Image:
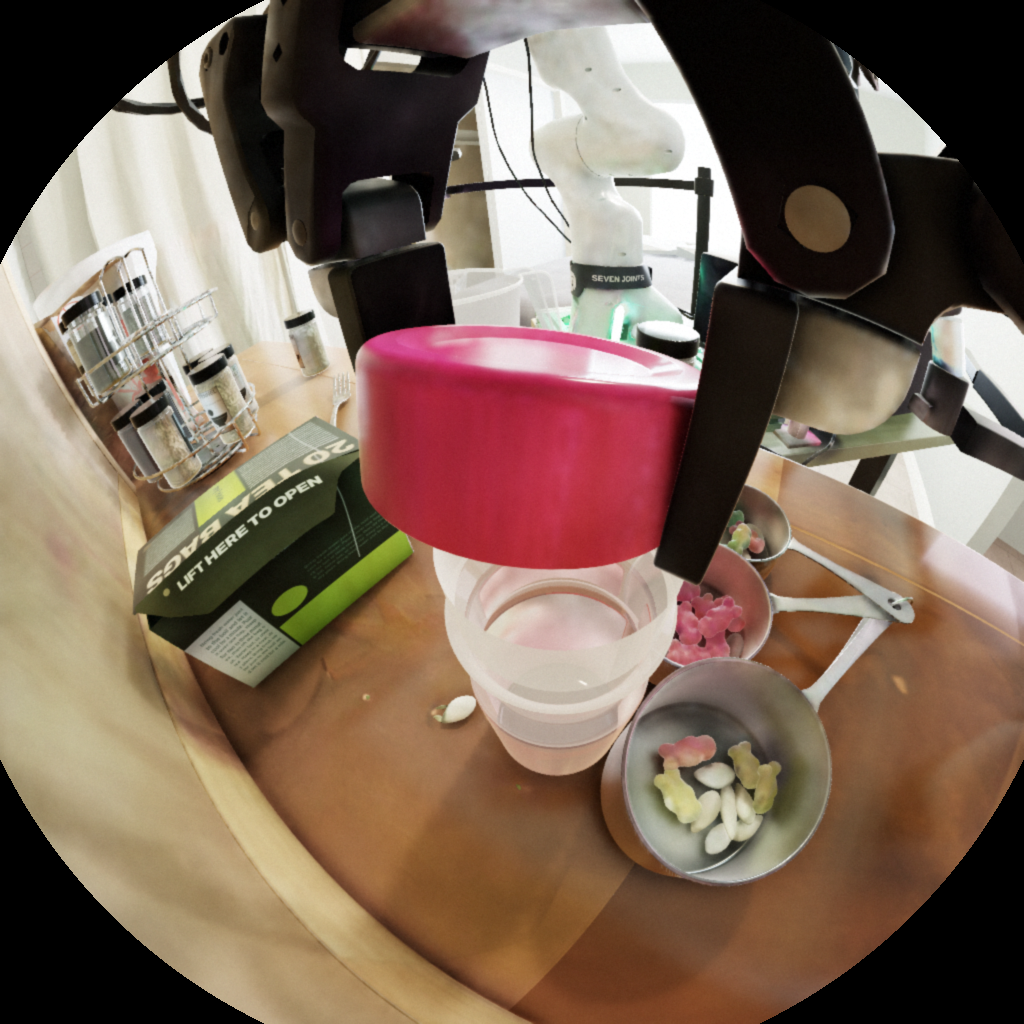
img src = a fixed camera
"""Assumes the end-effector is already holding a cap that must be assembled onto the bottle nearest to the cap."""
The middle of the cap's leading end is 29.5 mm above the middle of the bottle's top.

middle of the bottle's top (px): (561, 589)
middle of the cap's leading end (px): (526, 464)
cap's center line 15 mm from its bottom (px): (536, 374)
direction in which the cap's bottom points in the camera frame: [-0.08, 0.84, 0.53]
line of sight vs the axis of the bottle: 33.5°
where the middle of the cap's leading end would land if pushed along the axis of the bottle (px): (535, 571)
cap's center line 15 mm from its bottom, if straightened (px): (519, 382)
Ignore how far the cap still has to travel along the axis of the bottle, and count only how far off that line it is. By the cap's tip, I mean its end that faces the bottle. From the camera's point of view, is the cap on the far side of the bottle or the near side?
The far side
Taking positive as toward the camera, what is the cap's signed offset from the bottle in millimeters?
-4.8 mm
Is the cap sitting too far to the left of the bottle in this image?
Yes
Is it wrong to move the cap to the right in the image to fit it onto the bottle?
No
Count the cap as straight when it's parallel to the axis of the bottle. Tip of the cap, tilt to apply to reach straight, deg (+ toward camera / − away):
-13.3°
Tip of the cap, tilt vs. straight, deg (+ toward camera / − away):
13.3°
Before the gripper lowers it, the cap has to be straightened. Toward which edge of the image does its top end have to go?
Left
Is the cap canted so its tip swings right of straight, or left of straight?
Left
